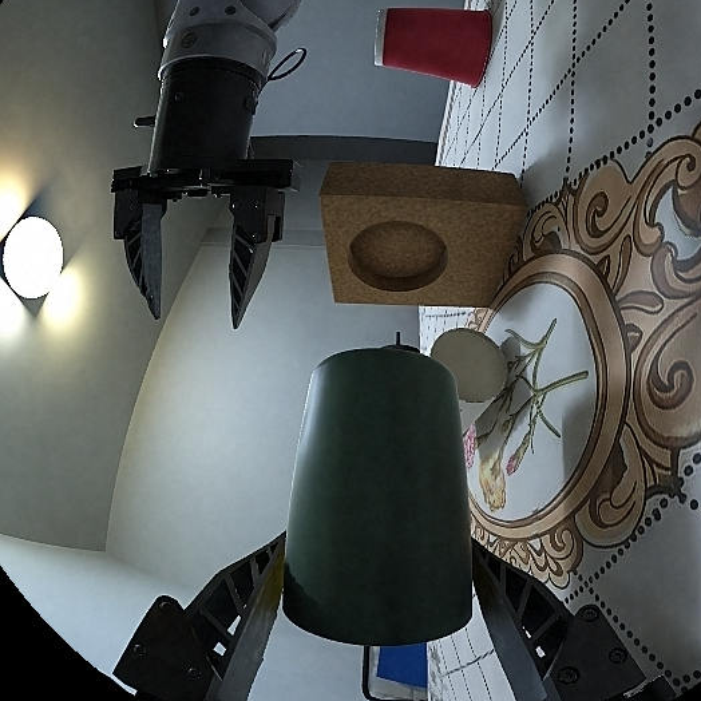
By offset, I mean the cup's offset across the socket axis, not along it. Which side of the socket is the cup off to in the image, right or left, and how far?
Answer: Left, 6 mm
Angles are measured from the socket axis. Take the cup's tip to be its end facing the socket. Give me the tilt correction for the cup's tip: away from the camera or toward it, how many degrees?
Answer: Away from the camera, 5°
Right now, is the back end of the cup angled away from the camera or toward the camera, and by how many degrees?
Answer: Away from the camera, 5 degrees
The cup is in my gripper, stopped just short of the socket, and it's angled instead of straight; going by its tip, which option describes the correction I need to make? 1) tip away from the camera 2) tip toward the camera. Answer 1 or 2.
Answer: 1
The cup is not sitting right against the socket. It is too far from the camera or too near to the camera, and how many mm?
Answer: Too near to the camera, by 18 mm.
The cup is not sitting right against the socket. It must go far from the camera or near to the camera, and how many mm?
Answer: Far from the camera, by 18 mm.
